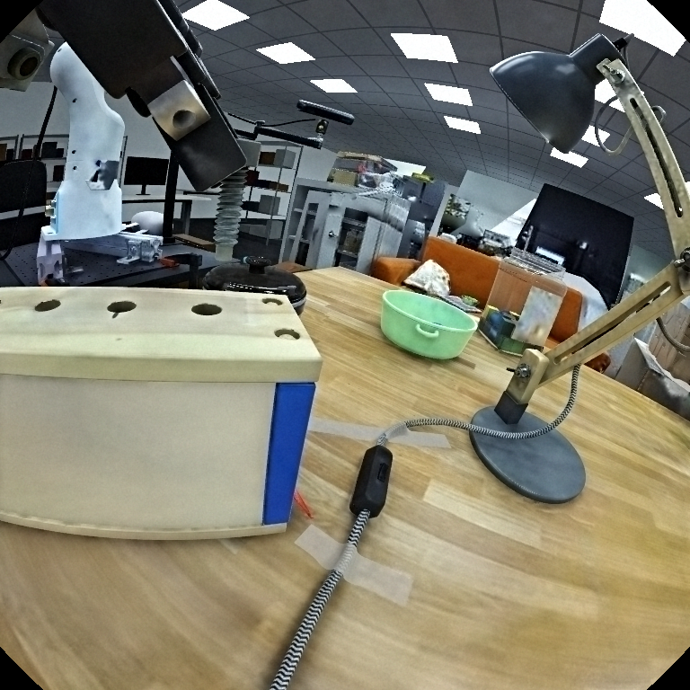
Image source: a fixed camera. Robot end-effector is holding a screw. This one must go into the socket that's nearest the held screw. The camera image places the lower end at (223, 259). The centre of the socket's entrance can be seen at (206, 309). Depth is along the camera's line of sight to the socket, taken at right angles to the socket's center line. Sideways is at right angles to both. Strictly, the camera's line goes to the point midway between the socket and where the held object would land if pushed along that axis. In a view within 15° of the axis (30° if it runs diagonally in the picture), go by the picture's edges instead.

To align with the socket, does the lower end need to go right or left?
left
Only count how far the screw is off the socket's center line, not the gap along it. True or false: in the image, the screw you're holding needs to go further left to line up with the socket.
True
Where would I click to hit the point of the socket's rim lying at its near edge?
(205, 315)
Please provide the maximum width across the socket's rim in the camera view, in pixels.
30
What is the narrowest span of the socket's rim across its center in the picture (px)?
12
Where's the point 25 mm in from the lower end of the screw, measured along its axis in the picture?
(230, 203)
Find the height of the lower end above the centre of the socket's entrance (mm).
22.2
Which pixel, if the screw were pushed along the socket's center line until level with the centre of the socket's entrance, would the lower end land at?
(219, 306)
